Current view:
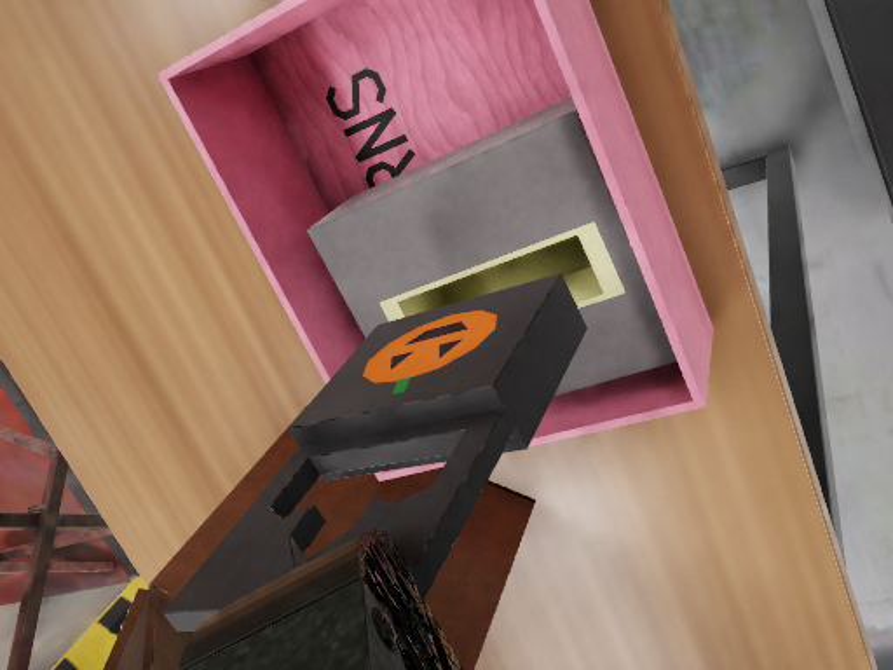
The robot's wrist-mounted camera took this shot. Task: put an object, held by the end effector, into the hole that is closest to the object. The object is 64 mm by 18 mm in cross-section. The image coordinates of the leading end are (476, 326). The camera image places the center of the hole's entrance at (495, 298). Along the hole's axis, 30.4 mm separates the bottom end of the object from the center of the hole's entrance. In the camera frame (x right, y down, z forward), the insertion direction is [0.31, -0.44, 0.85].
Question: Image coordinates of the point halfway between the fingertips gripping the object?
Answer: (373, 570)
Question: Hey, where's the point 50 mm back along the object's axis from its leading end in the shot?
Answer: (402, 433)
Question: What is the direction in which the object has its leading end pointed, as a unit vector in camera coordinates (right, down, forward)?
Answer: [0.39, -0.53, 0.76]
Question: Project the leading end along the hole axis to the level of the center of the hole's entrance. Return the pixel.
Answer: (503, 285)
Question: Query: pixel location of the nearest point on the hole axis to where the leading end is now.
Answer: (468, 339)
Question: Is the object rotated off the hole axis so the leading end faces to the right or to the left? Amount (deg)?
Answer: Right, 5 deg
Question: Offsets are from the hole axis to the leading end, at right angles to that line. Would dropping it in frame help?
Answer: Yes
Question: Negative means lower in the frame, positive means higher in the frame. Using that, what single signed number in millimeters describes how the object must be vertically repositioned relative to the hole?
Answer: -4.6 mm
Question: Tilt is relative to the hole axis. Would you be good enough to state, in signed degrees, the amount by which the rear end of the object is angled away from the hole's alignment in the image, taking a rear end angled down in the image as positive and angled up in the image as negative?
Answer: +7°
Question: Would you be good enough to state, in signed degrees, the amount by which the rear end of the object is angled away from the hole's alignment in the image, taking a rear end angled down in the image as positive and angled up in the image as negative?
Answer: +7°
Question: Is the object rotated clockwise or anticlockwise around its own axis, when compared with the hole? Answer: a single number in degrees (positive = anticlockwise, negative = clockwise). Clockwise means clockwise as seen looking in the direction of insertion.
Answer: -1
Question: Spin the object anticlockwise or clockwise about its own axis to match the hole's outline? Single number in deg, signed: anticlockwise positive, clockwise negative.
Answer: 1
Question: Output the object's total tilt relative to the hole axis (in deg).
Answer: 9 deg
